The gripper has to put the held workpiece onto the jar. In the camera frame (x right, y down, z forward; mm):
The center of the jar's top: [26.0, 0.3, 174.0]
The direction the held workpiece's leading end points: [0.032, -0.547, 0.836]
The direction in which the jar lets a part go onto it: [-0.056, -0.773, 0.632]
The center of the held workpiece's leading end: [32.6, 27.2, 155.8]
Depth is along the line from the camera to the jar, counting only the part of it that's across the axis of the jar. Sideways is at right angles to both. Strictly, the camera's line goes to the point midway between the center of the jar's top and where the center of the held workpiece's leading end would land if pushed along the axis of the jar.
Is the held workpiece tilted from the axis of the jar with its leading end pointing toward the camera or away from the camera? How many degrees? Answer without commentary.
18° away
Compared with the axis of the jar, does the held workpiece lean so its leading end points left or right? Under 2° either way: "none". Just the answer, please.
none
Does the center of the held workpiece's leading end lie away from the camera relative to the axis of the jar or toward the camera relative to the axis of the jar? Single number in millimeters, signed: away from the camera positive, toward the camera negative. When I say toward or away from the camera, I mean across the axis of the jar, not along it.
+4
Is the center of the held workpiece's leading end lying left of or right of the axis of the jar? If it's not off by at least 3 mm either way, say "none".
right
